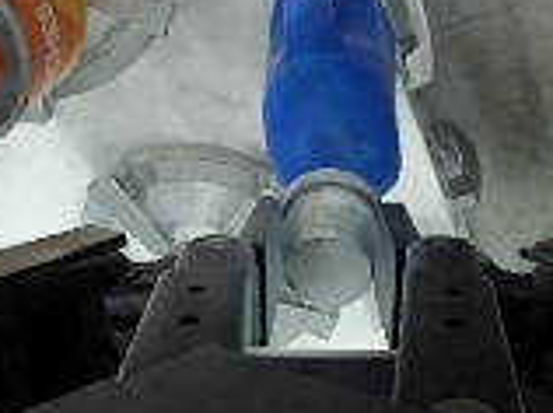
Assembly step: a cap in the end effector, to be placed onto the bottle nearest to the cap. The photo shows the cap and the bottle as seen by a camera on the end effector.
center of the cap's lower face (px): (330, 214)
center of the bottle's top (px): (330, 164)
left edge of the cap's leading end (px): (277, 213)
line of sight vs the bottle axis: 30.3 degrees
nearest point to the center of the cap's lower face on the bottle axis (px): (330, 213)
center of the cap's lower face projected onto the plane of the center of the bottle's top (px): (330, 165)
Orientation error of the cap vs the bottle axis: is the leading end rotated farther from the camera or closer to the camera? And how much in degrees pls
3.1 degrees farther
